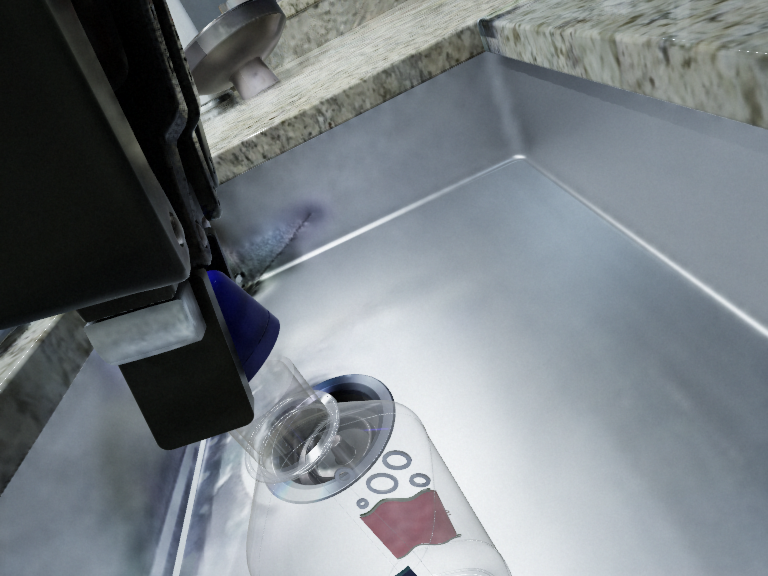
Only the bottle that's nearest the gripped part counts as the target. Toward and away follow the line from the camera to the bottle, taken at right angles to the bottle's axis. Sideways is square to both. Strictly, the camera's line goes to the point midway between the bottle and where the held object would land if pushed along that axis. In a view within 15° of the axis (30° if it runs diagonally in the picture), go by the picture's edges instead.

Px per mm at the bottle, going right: 3.8
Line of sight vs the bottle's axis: 58°
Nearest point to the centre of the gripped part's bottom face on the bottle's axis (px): (232, 363)
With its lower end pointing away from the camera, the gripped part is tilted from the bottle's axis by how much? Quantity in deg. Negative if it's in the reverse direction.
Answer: -10
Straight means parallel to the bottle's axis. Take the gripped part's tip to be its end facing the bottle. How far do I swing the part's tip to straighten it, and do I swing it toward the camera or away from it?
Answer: 10°, away from the camera
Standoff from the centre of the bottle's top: 11 mm
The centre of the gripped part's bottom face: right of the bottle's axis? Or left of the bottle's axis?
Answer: Right
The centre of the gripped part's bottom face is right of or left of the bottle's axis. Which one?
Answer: Right
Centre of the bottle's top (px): (254, 388)
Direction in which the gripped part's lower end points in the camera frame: [0.62, 0.65, 0.43]
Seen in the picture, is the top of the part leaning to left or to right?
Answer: left
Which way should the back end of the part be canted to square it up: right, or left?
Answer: It should be canted right.
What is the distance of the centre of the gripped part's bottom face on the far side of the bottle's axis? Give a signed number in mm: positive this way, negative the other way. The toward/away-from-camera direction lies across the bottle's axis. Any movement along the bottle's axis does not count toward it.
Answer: -2
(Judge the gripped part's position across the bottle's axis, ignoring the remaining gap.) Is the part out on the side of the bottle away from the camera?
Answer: No
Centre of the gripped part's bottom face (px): (237, 363)
